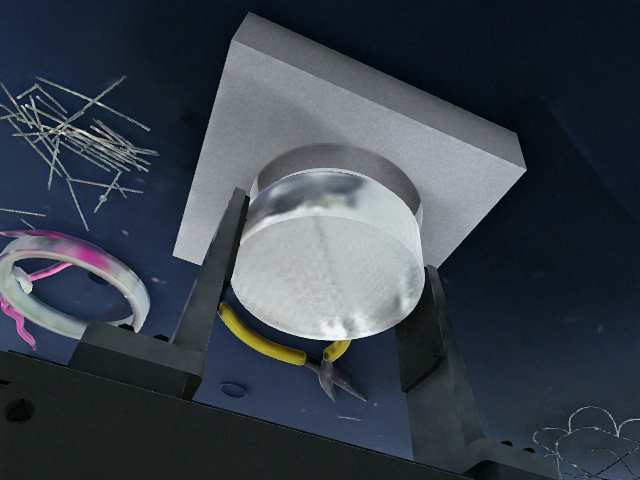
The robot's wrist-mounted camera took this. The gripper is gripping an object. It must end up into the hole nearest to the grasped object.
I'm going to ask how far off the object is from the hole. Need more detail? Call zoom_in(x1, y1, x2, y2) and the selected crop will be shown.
zoom_in(130, 0, 500, 370)
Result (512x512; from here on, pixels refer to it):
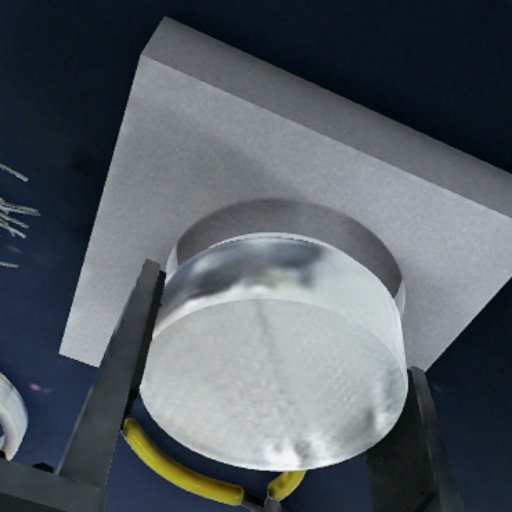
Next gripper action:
Swing the object's back end 3° left, pivoting on its leading end. Shift the object 1.2 mm right. Then slide it straight in.
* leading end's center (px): (275, 317)
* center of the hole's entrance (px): (282, 299)
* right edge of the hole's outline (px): (401, 319)
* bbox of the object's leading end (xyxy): [170, 232, 382, 386]
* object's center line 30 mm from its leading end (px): (269, 397)
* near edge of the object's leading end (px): (289, 233)
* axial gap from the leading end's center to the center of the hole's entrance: 8.1 mm
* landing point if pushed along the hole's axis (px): (278, 299)
